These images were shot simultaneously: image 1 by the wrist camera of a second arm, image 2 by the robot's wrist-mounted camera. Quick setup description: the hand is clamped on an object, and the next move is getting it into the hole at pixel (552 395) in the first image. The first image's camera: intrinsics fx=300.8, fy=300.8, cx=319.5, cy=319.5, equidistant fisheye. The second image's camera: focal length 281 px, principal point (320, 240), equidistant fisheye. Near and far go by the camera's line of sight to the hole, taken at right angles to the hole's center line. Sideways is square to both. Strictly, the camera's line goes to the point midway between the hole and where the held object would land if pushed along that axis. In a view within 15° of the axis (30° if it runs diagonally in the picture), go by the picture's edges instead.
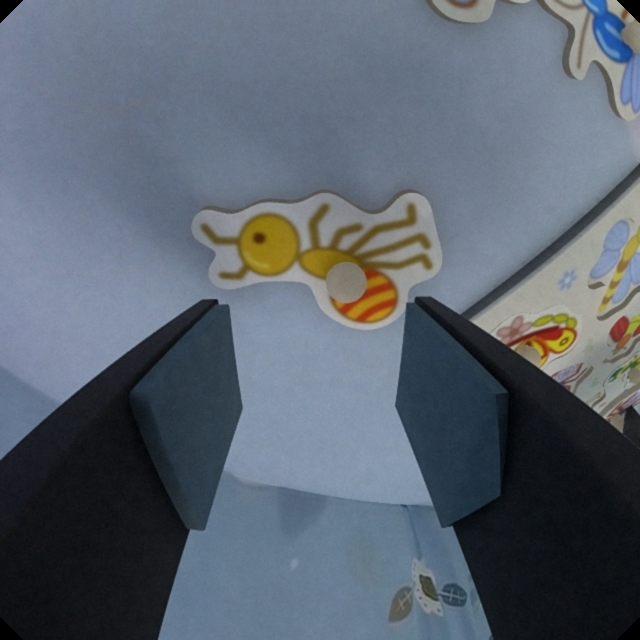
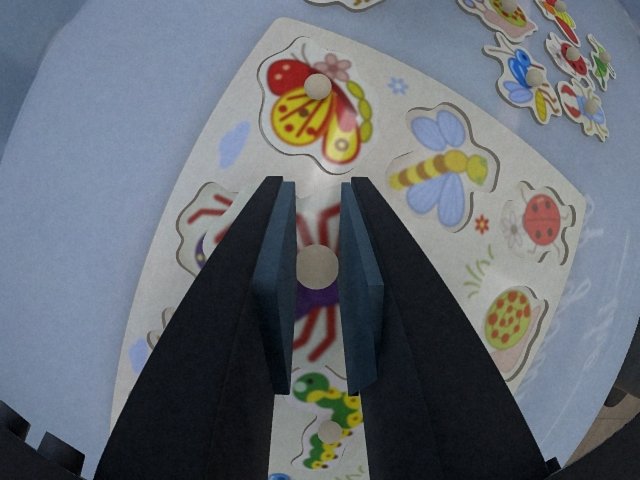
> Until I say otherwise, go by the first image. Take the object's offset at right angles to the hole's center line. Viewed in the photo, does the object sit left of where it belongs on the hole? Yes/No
No

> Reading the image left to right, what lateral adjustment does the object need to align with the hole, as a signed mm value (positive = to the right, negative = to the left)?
-29.9 mm

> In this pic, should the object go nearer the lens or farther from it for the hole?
Farther

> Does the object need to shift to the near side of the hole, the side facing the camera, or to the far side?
far

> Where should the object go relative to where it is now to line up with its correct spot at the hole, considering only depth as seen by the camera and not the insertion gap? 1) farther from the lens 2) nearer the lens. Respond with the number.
1
